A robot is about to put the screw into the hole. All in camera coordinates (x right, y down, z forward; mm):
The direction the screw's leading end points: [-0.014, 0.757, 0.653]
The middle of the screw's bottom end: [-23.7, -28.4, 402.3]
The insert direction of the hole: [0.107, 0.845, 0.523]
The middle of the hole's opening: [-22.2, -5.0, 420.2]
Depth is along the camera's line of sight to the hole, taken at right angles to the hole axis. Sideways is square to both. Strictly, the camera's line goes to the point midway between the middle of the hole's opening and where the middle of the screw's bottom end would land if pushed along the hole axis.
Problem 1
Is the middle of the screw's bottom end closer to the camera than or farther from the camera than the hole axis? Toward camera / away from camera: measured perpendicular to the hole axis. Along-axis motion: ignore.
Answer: closer

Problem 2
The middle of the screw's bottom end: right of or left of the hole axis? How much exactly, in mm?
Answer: 1.4 mm right

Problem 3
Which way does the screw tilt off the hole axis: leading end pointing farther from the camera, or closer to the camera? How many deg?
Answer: 9.9 degrees farther

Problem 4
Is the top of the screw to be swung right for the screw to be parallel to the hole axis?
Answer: no
